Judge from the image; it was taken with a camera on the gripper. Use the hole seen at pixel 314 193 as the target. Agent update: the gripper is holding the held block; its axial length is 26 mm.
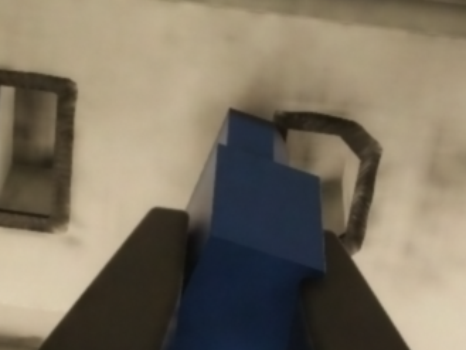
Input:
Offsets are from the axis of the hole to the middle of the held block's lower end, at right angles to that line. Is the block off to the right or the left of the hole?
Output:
It's off to the left.
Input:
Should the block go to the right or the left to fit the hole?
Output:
It should go to the right.
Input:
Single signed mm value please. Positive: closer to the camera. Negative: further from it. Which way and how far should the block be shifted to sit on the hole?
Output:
-4.8
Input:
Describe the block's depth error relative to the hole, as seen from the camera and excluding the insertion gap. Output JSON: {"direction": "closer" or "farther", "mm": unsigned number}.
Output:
{"direction": "closer", "mm": 4.8}
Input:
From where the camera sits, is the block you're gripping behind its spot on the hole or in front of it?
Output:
In front
